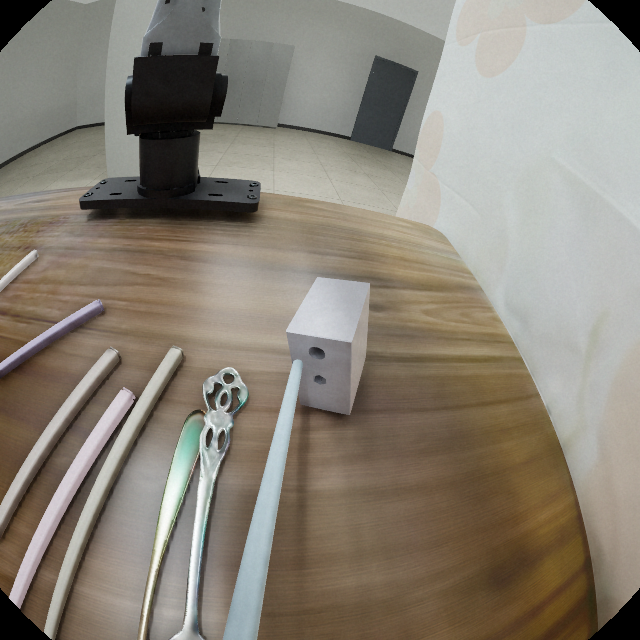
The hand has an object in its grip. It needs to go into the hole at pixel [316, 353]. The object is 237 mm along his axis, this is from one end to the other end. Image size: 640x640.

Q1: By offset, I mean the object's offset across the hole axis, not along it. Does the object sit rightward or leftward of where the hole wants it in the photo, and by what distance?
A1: Leftward, 5 mm
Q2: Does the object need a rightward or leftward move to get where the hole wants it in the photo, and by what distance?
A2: Rightward, 5 mm
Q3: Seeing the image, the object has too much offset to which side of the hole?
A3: The left
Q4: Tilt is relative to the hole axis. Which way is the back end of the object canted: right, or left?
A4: It's canted right.
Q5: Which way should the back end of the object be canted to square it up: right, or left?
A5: It should be canted left.
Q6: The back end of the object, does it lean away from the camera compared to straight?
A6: No
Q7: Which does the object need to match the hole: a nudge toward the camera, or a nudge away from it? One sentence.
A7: It needs a nudge toward the camera.
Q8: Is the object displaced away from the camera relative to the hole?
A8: Yes
